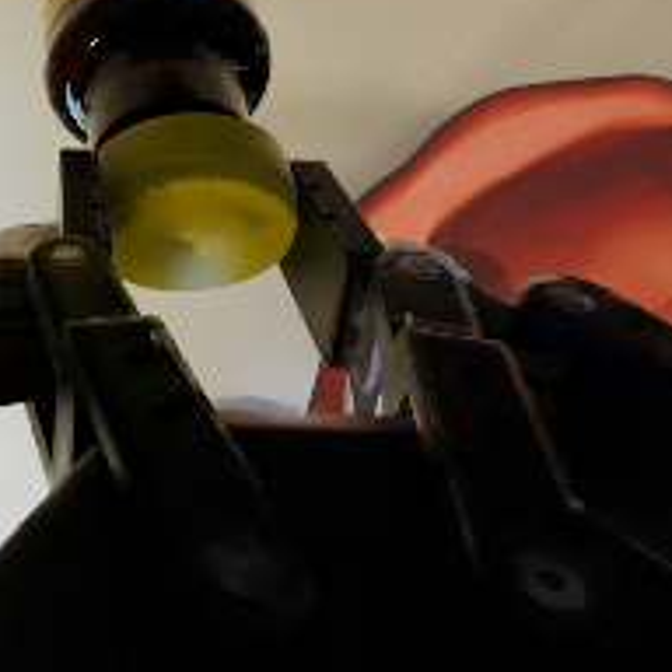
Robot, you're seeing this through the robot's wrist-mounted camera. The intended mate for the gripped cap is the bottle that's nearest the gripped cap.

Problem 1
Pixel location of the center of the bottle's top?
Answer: [173, 161]
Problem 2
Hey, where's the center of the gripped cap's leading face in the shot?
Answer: [184, 179]
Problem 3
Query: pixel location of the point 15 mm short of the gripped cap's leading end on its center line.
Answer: [193, 244]
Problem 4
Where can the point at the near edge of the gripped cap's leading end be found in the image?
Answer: [172, 114]
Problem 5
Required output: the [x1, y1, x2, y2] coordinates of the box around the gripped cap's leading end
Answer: [83, 113, 288, 235]
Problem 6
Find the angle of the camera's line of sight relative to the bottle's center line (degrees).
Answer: 46 degrees
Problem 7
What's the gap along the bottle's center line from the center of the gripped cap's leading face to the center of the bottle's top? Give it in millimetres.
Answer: 2.6 mm
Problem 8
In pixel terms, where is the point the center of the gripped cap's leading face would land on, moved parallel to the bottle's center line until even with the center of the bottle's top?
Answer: [182, 170]
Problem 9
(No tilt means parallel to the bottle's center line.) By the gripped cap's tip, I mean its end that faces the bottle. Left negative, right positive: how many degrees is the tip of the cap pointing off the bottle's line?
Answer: 2°
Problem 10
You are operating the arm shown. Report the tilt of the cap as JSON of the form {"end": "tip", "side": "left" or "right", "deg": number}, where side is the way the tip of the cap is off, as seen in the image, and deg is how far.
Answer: {"end": "tip", "side": "right", "deg": 2}
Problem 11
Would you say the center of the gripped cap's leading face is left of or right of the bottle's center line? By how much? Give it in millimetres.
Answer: right, 1.5 mm
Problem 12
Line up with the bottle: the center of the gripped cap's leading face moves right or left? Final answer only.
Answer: left
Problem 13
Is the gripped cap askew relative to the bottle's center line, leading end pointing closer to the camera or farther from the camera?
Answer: closer
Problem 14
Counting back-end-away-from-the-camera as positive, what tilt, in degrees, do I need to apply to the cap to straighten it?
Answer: -7 degrees
